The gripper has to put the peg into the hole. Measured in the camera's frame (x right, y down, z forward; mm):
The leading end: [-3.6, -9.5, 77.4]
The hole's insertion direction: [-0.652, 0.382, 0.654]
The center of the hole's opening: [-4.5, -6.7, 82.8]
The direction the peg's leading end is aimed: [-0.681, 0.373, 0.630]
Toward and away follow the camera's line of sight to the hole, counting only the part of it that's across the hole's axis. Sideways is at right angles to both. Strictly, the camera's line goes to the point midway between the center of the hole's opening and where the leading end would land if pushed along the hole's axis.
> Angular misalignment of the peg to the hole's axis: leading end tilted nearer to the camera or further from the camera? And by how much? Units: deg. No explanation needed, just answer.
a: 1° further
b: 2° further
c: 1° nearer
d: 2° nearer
d
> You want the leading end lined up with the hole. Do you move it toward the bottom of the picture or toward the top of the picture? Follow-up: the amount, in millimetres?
Down, 2.3 mm
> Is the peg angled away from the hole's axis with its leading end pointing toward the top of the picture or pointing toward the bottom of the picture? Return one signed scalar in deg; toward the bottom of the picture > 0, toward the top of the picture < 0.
-2
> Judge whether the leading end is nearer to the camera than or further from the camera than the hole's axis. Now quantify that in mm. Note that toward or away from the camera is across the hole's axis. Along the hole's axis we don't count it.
Nearer, 2.3 mm
